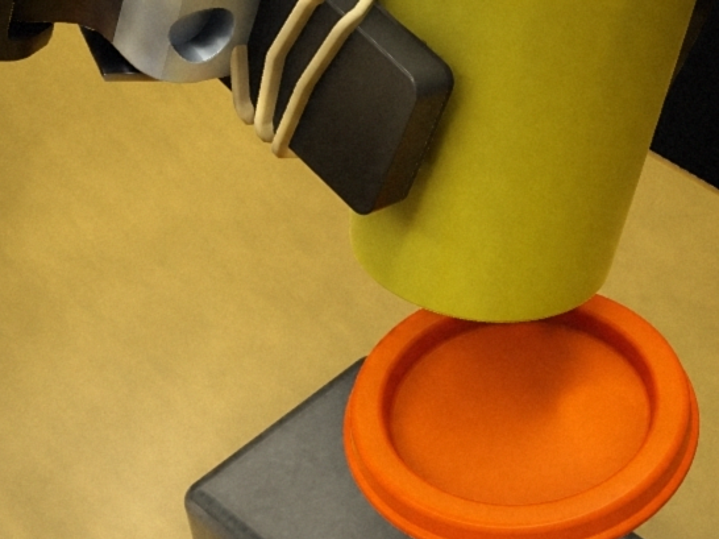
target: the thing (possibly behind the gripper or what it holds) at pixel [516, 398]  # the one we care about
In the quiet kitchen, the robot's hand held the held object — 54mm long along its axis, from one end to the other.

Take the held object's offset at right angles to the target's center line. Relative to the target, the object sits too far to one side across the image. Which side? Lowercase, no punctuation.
left
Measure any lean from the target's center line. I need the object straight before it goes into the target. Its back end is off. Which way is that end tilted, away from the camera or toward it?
Away from the camera.
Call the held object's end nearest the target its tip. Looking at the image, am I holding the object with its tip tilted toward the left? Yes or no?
Yes
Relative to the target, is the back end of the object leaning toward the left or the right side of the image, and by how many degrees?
Toward the right side, 11 degrees
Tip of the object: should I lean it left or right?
Right.
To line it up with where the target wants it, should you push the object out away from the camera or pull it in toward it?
Pull in
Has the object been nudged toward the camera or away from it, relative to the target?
Away from it
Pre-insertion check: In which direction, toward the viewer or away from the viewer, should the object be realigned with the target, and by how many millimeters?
Toward the viewer, 5 mm
